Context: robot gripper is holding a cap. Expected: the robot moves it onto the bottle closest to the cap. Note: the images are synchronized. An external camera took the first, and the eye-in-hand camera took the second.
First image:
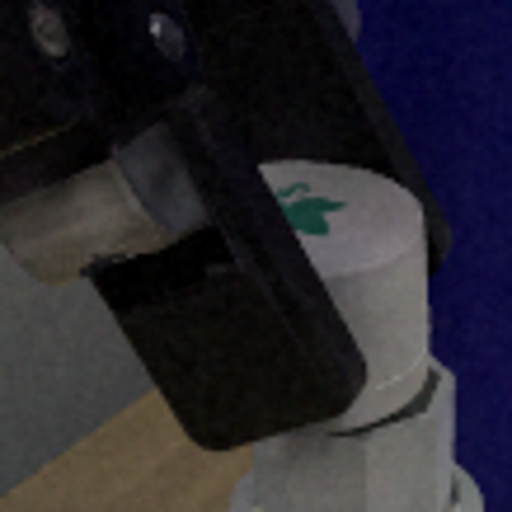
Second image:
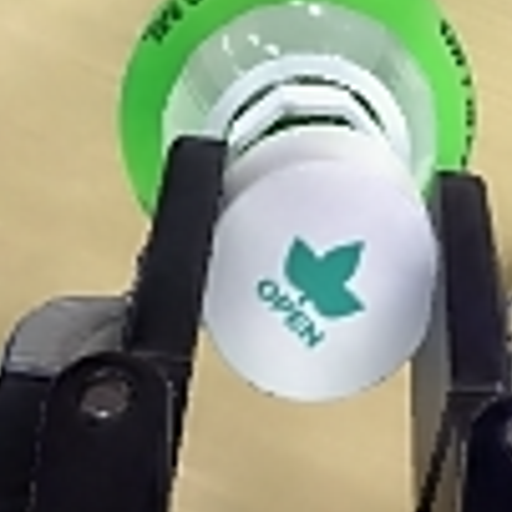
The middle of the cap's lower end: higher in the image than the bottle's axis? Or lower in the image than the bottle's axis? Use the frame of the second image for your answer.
lower
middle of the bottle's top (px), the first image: [352, 383]
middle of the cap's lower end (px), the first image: [304, 368]
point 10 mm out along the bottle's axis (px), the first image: [350, 311]
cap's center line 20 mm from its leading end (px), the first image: [296, 218]
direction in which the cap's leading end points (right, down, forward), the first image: [-0.02, 0.82, 0.57]
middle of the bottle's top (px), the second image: [308, 187]
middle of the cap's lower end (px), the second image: [316, 232]
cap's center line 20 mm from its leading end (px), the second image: [320, 278]
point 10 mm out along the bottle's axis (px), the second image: [310, 206]
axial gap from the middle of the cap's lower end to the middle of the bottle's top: 2.2 mm
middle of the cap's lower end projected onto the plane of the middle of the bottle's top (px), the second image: [316, 228]
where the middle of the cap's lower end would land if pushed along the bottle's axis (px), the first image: [305, 384]

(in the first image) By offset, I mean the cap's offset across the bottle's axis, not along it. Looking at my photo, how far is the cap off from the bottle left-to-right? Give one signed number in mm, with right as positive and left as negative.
-5.7 mm
